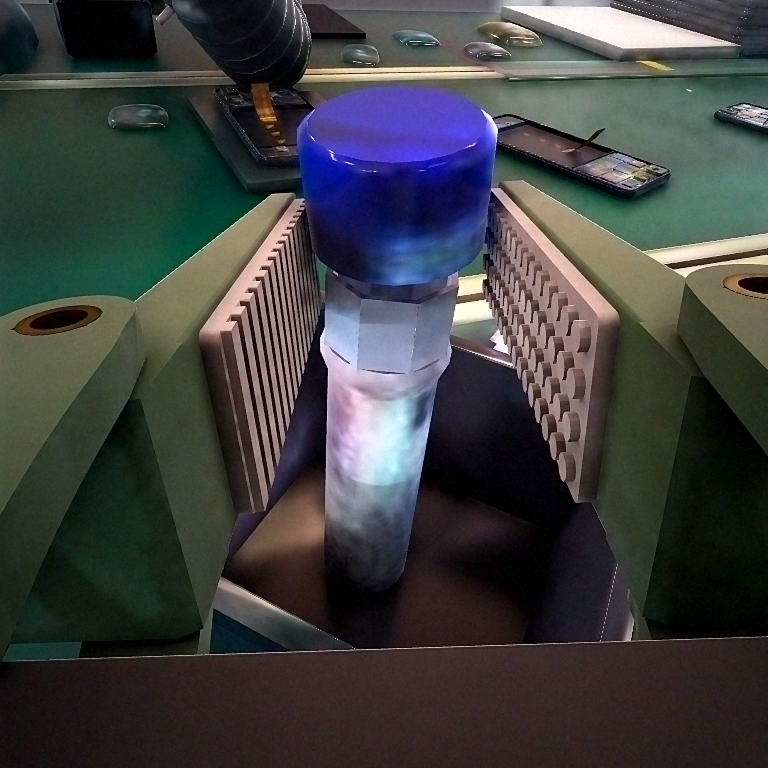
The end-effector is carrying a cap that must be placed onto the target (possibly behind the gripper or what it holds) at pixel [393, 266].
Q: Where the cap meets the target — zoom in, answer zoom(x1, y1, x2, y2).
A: zoom(200, 30, 540, 370)
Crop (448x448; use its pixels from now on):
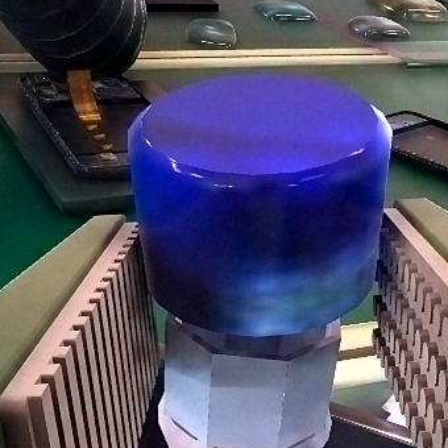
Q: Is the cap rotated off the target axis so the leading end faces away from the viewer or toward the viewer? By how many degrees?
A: 6.2° away
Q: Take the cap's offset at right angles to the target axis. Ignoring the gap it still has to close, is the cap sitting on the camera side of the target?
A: Yes
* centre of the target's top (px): (255, 311)
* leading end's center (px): (259, 265)
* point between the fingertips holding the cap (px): (262, 291)
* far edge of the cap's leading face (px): (264, 207)
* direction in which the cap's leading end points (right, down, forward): [0.02, 0.69, 0.73]
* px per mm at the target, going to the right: 6.3
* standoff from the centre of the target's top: 8.9 mm
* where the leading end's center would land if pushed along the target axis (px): (254, 318)
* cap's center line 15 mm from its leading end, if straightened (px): (269, 164)
